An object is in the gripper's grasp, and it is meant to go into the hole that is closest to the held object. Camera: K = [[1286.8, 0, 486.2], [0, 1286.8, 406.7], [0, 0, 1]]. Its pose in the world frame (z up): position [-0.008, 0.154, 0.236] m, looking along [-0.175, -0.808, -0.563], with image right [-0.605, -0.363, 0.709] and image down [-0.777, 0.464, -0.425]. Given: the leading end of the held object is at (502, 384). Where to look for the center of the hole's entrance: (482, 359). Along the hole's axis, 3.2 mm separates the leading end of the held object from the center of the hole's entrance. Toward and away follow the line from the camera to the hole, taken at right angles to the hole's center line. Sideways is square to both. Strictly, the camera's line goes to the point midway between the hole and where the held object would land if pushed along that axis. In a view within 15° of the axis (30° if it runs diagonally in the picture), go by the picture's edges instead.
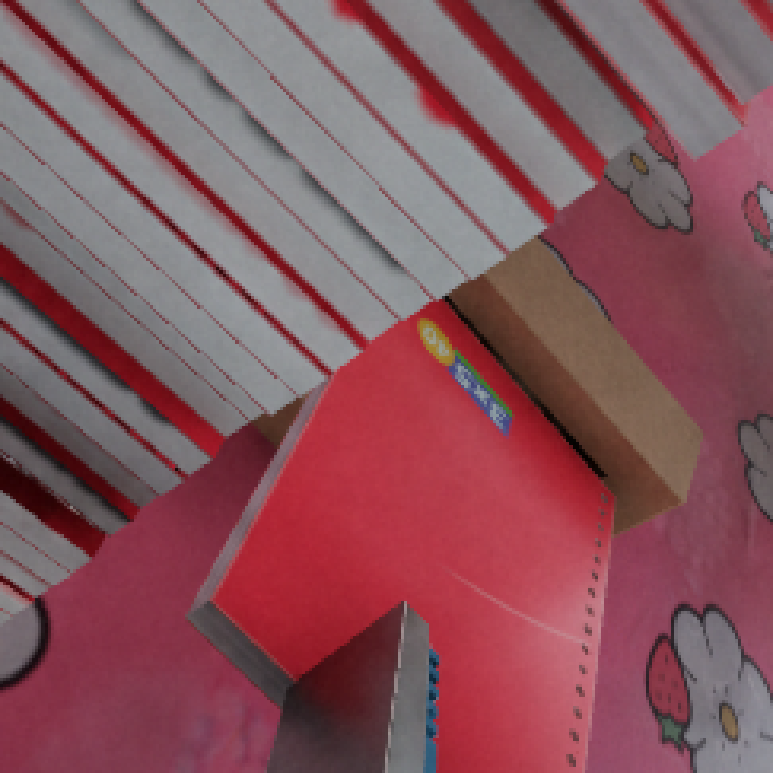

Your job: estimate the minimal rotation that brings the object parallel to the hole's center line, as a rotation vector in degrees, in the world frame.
[-10, -1, -1]

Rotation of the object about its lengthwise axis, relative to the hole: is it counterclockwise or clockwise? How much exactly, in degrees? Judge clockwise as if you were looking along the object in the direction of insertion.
Clockwise, 1.1 degrees

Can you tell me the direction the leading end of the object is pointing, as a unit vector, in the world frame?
[0.14, -0.97, -0.18]

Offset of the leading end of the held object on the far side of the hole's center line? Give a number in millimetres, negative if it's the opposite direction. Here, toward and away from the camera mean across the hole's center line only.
1

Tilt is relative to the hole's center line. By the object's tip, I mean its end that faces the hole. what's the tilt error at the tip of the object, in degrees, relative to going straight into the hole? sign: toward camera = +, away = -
-8.9°

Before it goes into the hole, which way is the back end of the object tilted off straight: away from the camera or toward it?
The back end is tilted 8.9° toward the camera.

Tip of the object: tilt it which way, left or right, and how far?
5.0° to the right

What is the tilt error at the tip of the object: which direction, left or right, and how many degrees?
Left, 5.0°
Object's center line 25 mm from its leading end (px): (487, 438)
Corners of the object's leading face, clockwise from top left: (381, 263), (400, 250), (615, 497), (597, 508)
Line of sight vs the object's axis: 29.2 degrees
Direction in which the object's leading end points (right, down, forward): [0.15, -0.48, 0.86]
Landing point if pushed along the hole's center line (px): (506, 377)
